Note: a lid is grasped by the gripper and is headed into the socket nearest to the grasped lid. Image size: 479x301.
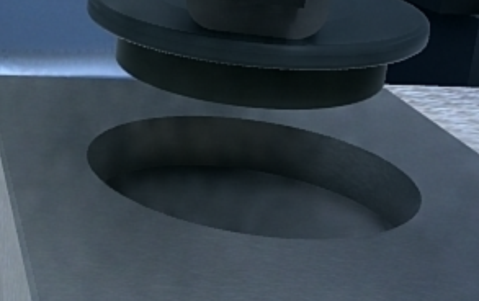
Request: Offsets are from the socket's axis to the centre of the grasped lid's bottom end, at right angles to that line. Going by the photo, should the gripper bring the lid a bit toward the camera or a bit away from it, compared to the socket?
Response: A bit away from the camera, 2 mm.
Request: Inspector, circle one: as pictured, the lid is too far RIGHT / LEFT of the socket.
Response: Left
